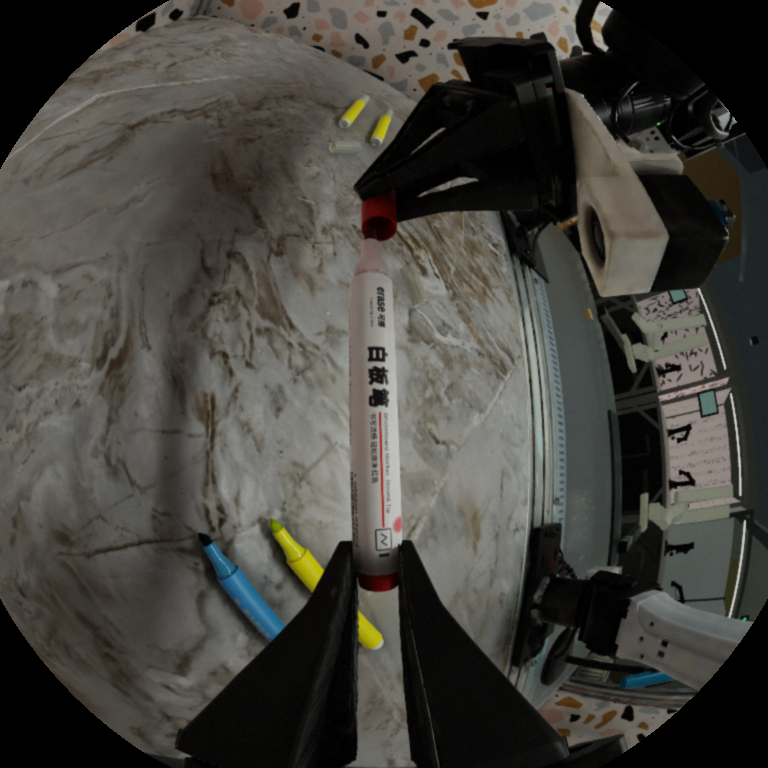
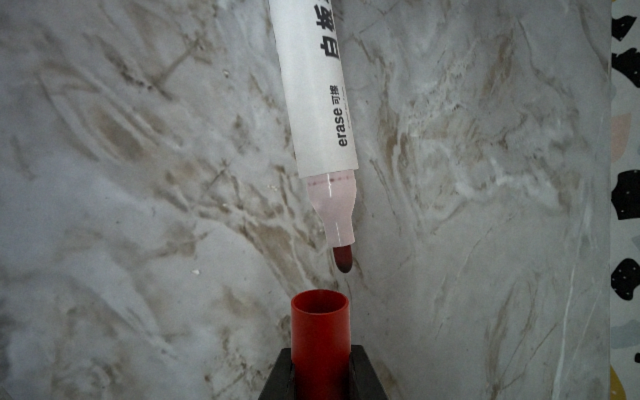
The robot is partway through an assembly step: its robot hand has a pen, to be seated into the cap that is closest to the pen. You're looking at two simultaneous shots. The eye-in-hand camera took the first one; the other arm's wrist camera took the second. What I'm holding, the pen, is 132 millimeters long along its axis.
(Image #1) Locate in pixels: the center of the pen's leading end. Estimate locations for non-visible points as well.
(370, 229)

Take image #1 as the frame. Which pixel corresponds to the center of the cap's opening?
(379, 228)

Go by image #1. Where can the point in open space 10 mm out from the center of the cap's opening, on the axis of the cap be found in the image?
(379, 243)

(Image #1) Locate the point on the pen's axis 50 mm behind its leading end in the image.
(371, 343)

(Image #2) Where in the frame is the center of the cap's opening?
(319, 300)

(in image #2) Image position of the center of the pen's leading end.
(346, 273)

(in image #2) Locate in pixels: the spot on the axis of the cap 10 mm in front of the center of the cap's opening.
(319, 264)

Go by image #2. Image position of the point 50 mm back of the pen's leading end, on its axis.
(313, 83)

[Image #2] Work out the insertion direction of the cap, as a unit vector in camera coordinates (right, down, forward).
[0.01, 0.99, 0.14]

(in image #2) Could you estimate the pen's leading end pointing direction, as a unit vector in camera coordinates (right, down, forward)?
[0.17, 0.98, 0.05]

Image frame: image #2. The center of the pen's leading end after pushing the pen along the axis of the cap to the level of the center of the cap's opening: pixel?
(346, 299)

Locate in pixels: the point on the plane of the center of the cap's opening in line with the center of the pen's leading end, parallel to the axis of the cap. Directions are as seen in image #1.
(370, 218)

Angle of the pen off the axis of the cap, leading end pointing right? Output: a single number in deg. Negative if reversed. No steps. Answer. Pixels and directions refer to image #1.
0

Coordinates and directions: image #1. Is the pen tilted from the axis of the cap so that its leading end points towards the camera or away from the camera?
towards

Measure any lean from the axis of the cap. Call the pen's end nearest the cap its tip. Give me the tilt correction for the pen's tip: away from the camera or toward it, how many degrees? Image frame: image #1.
Away from the camera, 10°

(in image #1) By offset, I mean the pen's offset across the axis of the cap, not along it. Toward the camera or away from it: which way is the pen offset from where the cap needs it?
Toward

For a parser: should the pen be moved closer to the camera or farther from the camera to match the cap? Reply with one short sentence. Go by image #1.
It should be moved farther from the camera.
